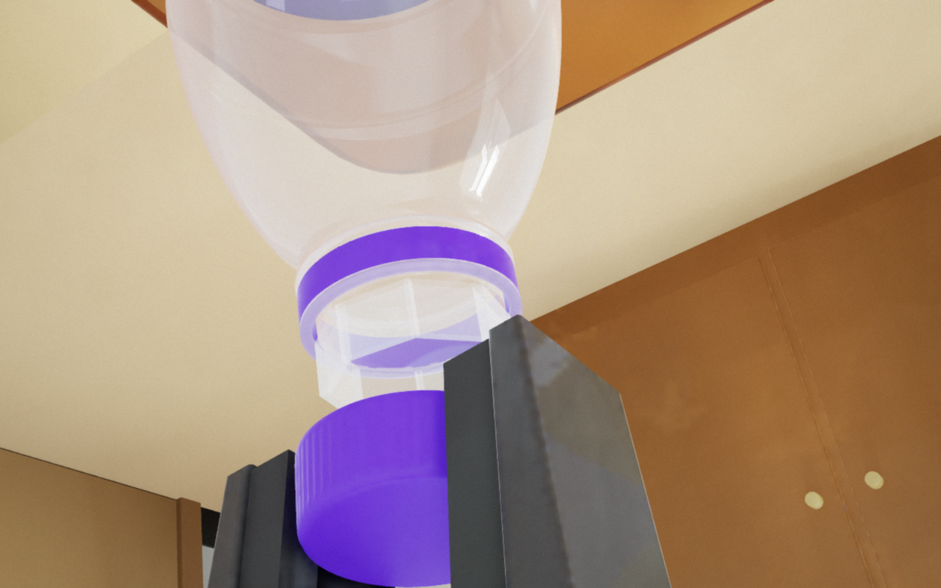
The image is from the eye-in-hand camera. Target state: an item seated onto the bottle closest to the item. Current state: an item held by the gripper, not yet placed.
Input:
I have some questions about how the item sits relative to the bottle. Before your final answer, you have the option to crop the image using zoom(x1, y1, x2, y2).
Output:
zoom(200, 208, 580, 588)
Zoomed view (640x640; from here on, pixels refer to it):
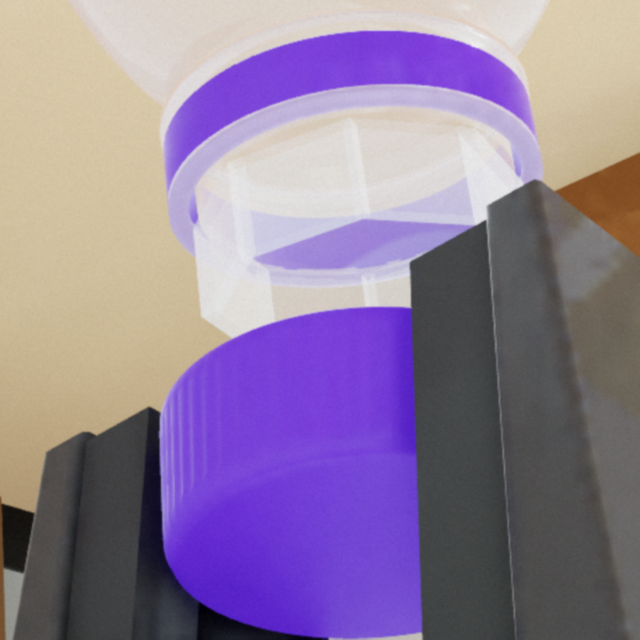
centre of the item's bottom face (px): x=365, y=420
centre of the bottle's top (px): x=371, y=292
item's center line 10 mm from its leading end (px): x=371, y=532
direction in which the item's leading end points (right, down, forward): [-0.07, -0.77, 0.63]

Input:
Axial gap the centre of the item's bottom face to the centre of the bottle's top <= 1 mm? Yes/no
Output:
no
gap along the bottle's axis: 8.8 mm
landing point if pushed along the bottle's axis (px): x=352, y=322
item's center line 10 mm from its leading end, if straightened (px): x=382, y=539
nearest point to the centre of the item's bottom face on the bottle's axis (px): x=386, y=392

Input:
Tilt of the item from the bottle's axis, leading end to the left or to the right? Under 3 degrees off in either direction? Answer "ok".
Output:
right

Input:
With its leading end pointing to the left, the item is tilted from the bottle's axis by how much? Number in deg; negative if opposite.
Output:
-4

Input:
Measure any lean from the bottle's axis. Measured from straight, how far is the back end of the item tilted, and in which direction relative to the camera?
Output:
8°, toward the camera

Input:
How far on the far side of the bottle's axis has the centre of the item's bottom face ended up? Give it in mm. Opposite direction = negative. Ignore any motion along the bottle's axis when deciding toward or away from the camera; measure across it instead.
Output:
+4.9

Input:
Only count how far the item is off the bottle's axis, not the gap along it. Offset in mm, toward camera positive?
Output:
-4.9 mm

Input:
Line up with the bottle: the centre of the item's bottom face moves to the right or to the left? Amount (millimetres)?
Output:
right, 1.9 mm

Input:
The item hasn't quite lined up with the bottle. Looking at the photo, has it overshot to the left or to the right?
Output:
It has overshot to the left.
